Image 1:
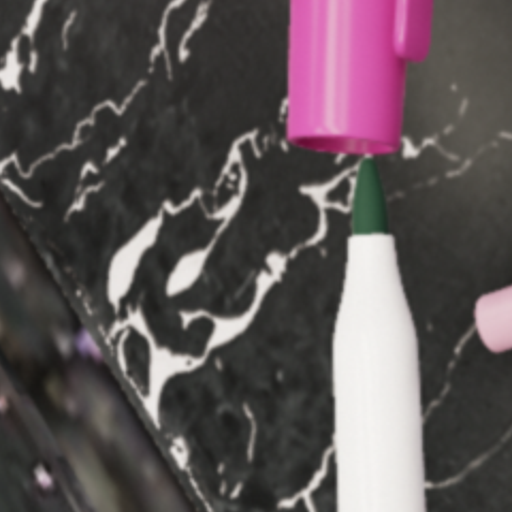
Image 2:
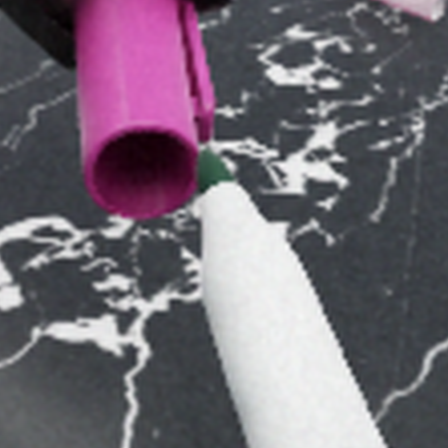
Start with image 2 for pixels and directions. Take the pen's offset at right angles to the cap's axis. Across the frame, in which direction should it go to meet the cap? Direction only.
left
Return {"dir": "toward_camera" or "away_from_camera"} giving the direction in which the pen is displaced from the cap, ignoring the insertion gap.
{"dir": "toward_camera"}
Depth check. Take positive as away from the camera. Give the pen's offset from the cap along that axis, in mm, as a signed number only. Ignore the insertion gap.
-2
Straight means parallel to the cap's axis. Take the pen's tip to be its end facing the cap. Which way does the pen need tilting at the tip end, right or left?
Right
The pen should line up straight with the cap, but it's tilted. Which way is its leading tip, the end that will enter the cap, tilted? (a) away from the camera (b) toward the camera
b
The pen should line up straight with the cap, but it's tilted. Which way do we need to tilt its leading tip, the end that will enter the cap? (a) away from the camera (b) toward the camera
a
